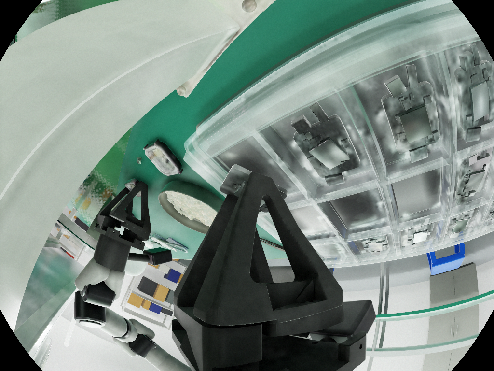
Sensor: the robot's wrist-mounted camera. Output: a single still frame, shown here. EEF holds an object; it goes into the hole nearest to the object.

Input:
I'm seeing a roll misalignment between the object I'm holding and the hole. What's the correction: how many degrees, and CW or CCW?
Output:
24° CW

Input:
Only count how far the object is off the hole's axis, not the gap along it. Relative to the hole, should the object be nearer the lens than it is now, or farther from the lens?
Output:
Farther

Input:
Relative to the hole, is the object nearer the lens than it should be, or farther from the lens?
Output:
Nearer
